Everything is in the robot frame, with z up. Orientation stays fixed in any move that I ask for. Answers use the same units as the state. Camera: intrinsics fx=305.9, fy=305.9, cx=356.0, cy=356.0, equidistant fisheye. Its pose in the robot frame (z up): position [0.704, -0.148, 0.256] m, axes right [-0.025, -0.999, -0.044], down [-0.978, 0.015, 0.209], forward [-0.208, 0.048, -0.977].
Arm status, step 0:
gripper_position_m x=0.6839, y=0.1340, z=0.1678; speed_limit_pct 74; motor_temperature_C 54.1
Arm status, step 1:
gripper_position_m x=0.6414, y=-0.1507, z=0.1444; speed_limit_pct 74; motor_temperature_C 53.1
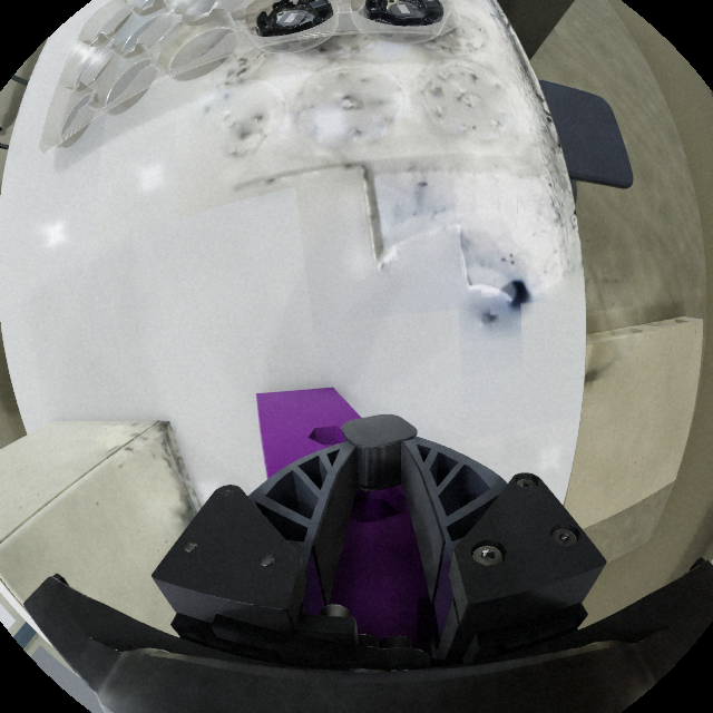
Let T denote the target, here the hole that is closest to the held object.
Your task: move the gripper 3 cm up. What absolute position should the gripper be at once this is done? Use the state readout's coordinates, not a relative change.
x=0.6414, y=-0.1507, z=0.1744
